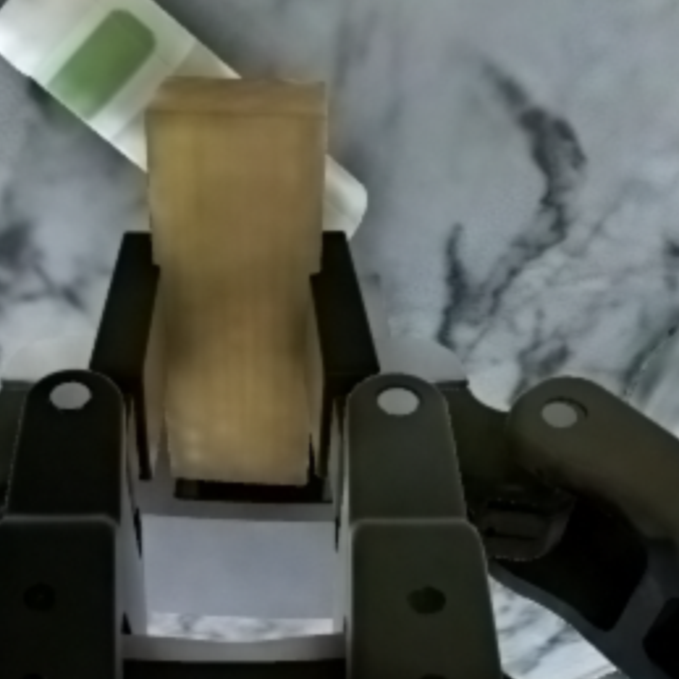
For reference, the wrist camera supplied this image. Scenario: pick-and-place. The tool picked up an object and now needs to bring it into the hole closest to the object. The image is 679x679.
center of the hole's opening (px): (257,466)
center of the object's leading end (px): (241,455)
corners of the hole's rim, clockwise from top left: (191,432), (327,436), (330,500), (182,495)
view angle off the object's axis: 42 degrees
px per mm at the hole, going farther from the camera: 3.7
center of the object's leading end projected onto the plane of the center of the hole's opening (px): (242,465)

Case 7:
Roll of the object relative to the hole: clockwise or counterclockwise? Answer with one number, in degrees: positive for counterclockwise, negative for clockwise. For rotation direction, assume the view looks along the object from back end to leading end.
-1

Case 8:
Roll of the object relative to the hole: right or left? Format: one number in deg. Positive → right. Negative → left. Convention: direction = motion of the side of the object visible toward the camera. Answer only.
-1

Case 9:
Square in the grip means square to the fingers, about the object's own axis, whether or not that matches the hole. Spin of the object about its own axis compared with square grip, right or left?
left

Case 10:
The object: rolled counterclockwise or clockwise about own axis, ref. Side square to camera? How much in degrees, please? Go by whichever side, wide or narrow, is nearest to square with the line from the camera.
clockwise, 5 degrees
